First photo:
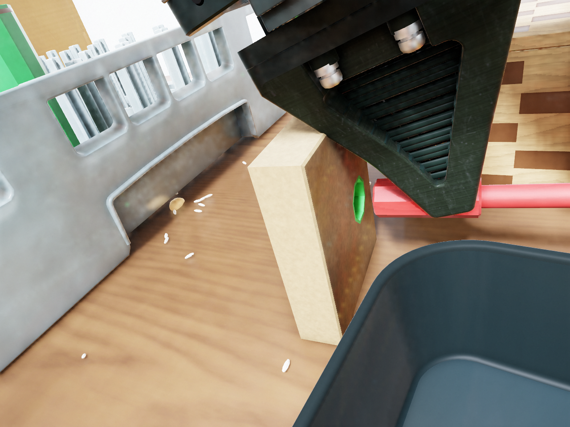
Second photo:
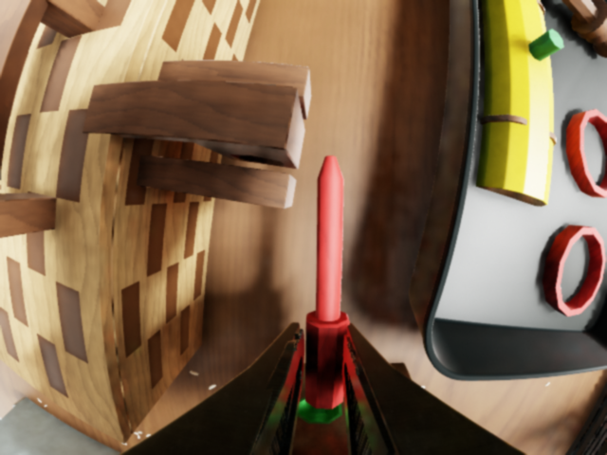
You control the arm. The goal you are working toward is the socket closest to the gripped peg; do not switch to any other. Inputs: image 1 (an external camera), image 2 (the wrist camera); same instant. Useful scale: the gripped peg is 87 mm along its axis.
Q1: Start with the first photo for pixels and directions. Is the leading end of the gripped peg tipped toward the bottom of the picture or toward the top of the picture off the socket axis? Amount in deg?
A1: down, 1 degree

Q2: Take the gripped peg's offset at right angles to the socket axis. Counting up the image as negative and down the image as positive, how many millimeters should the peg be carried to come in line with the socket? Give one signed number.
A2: +0.6 mm

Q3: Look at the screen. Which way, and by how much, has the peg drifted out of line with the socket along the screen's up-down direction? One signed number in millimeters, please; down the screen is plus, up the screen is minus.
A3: -0.6 mm

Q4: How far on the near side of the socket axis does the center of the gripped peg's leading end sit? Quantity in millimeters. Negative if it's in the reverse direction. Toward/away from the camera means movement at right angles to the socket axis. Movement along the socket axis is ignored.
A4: 2.4
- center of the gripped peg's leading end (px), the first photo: (376, 198)
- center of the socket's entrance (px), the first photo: (359, 199)
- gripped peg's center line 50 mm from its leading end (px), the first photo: (528, 196)
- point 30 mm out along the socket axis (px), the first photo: (440, 200)
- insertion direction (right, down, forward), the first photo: [-0.90, -0.03, 0.43]
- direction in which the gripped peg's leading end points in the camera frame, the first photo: [-0.90, 0.00, 0.43]
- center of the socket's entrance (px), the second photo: (318, 408)
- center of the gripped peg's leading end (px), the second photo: (323, 398)
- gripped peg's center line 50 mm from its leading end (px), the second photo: (328, 275)
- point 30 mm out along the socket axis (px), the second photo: (322, 346)
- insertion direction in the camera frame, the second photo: [-0.02, 0.99, 0.10]
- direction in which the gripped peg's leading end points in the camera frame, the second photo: [0.00, 0.99, 0.12]
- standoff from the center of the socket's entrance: 7.2 mm
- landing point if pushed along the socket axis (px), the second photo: (322, 411)
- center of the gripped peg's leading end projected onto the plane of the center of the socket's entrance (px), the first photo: (357, 198)
